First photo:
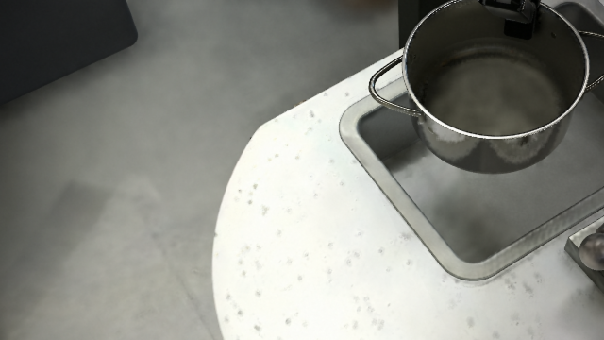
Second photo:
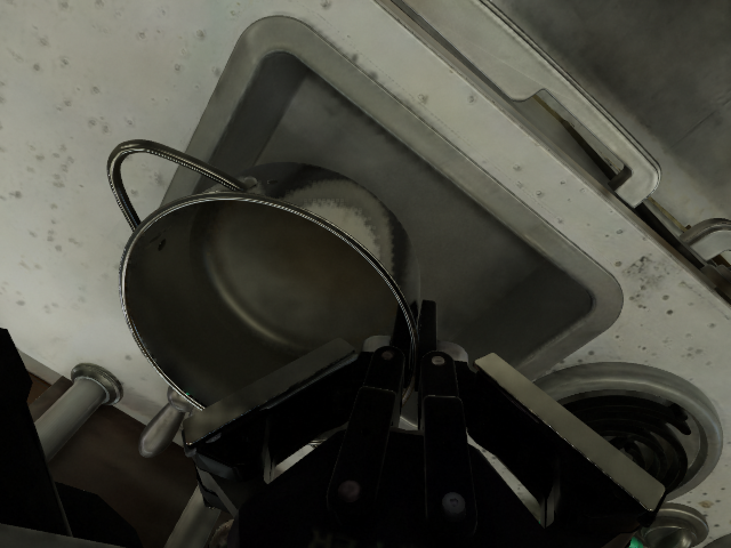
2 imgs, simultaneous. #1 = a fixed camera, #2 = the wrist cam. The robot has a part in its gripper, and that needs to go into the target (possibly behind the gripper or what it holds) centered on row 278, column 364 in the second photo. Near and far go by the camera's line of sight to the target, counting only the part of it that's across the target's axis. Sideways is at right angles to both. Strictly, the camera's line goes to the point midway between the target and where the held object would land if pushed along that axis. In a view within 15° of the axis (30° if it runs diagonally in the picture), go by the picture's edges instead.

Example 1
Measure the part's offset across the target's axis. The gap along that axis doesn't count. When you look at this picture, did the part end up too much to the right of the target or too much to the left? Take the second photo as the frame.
left

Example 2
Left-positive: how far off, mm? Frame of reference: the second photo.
30.8 mm

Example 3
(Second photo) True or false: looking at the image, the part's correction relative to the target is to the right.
True

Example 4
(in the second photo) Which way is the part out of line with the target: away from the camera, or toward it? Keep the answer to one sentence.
It is out of line toward the camera.

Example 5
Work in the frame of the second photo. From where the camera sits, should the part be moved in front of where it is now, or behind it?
behind

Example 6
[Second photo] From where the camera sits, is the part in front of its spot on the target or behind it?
in front
